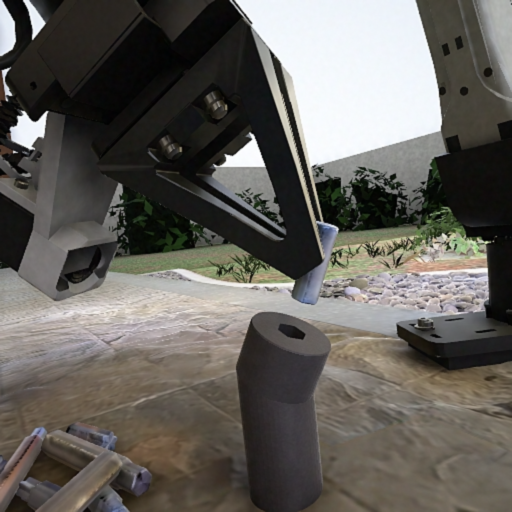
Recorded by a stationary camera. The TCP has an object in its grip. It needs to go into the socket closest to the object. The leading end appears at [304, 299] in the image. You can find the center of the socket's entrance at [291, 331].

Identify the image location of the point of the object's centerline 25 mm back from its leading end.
[321, 236]
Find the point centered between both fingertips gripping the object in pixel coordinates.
[312, 268]
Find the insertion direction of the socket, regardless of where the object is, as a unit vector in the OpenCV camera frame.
[-0.29, 0.92, 0.25]
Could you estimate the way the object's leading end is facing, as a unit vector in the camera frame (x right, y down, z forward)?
[-0.24, 0.95, 0.21]
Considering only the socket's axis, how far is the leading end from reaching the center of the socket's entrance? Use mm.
14.0 mm
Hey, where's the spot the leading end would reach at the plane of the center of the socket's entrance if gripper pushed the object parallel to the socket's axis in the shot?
[292, 332]
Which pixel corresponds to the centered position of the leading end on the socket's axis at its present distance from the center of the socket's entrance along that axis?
[303, 299]
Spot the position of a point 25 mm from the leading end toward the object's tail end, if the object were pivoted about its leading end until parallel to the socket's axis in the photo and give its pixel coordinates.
[326, 238]
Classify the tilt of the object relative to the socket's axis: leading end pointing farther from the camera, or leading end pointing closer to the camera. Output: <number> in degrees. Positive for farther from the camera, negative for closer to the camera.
-2
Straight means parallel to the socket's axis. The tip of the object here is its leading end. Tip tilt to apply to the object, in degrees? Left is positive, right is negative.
+4°
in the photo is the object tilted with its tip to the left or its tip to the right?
right
